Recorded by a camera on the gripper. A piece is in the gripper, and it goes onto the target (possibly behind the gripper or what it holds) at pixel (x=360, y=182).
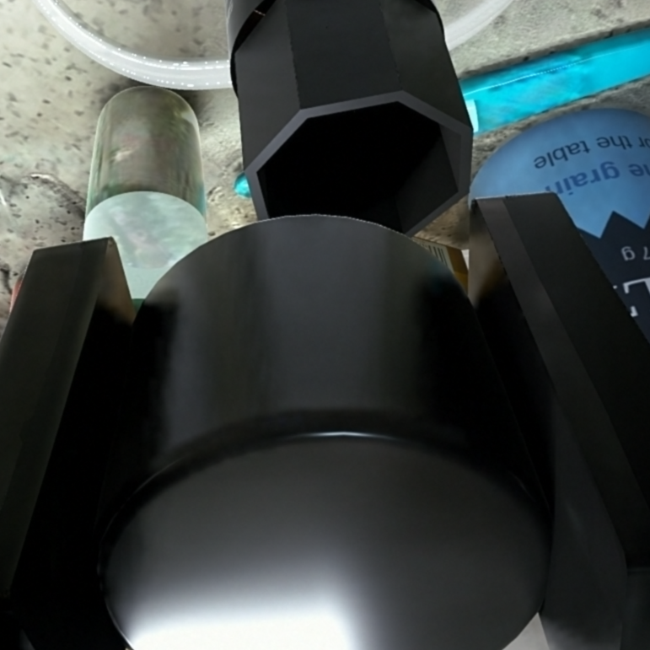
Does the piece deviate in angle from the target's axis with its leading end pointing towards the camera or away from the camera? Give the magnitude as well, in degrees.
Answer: away, 22.2°
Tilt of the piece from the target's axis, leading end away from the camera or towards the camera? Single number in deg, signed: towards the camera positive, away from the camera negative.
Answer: -22.2
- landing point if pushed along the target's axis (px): (277, 162)
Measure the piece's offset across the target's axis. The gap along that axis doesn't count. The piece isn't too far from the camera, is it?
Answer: No, it isn't.
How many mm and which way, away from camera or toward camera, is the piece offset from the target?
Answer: 6.1 mm toward the camera.
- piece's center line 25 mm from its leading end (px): (316, 589)
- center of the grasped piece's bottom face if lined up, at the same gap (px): (399, 380)
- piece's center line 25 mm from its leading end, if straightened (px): (332, 641)
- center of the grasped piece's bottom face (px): (300, 366)
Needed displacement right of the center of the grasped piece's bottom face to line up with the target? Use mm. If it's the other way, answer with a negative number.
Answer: +9.5
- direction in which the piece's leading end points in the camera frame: [0.02, -0.55, 0.84]
